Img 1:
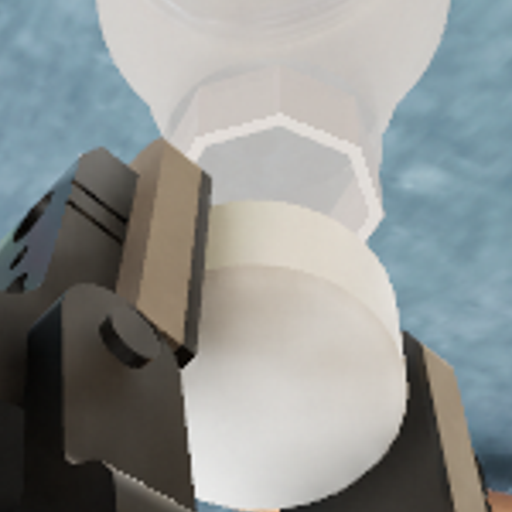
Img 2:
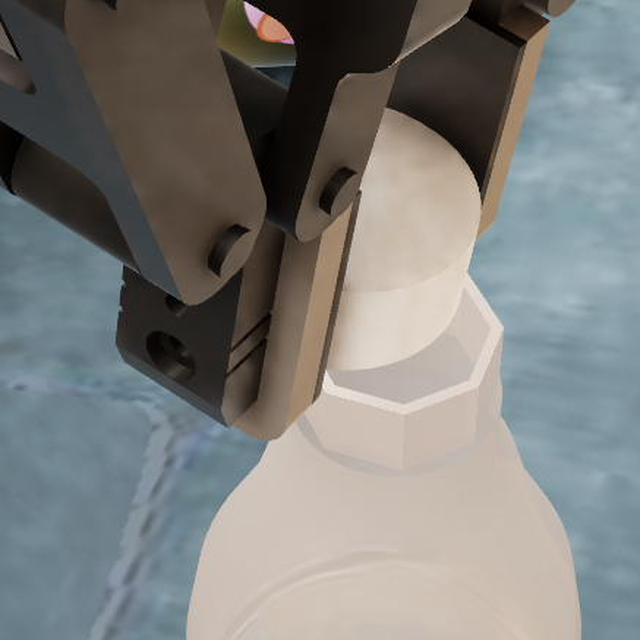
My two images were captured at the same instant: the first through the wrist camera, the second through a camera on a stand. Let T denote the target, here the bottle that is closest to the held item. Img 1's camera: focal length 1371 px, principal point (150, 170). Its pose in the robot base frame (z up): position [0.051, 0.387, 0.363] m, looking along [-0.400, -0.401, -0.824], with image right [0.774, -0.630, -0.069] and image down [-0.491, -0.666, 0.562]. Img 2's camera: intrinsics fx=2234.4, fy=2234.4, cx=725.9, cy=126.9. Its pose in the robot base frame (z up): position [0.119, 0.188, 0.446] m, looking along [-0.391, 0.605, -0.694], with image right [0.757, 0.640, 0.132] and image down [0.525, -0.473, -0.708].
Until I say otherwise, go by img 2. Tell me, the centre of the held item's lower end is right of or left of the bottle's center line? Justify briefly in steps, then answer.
Leading end at (332, 269), bottle at (398, 331)
Gap along the axis ≈ 10.4 mm
Pushed straight on, it lands at (331, 327)
Its miss has a component of 67.4 px left
Scale that way ≈ 8.46 px/mm
Offset = 67.4 / 8.46 = 8.0 mm
Final answer: left

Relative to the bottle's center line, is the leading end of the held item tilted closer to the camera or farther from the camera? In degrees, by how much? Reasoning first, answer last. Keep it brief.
If it were straight, the held item would be seen about 41° from end-on
It's seen about 43° from end-on
Its tail end leans 43 - 41 = 2° farther from the camera, so its leading end points closer to the camera
Final answer: 2 degrees closer
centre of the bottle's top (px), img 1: (271, 208)
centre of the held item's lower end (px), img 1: (256, 321)
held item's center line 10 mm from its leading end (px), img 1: (255, 375)
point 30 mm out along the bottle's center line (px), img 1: (272, 393)
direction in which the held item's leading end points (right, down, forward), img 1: [0.08, -0.46, 0.89]
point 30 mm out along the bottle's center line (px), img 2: (406, 156)
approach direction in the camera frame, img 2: [-0.13, 0.71, 0.69]
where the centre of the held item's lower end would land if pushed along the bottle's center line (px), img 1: (257, 263)

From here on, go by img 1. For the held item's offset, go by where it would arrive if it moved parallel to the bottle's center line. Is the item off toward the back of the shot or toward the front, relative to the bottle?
Toward the back

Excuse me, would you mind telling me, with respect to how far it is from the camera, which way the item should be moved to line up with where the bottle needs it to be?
Nearer the camera
